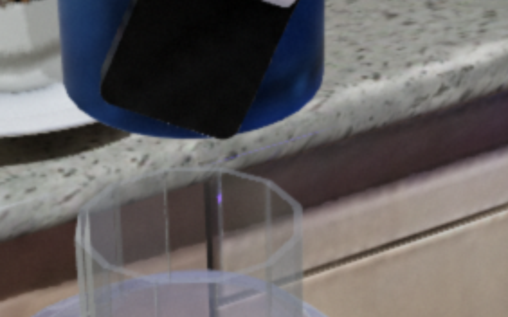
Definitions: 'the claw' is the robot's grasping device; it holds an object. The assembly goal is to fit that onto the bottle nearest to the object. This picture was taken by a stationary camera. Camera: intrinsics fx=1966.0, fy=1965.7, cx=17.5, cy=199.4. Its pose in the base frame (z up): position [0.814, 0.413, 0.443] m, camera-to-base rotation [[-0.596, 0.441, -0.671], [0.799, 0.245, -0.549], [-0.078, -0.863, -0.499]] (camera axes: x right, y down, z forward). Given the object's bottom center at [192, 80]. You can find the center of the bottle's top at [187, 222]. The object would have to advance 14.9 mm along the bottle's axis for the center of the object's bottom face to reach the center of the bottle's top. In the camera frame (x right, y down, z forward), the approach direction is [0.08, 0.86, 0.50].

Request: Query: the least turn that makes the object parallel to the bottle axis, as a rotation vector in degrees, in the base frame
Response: [1, -1, 0]
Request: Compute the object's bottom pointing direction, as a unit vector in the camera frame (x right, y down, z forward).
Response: [0.07, 0.85, 0.52]
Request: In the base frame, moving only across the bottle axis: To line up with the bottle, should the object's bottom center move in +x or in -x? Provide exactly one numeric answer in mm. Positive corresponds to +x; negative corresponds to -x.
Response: 17.4
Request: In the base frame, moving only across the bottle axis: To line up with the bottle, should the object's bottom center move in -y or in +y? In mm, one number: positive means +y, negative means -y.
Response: 9.5
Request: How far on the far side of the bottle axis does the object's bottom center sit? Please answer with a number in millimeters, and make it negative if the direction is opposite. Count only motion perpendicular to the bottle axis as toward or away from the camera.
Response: 19.8
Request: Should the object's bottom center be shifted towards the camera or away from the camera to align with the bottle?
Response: towards
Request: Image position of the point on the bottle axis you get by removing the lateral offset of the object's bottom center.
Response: [184, 138]
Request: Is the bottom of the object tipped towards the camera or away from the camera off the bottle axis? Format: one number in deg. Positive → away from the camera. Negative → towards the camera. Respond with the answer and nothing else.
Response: 2
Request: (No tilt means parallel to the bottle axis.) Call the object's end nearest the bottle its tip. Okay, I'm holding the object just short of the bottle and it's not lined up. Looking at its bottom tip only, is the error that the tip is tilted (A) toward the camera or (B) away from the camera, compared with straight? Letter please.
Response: B
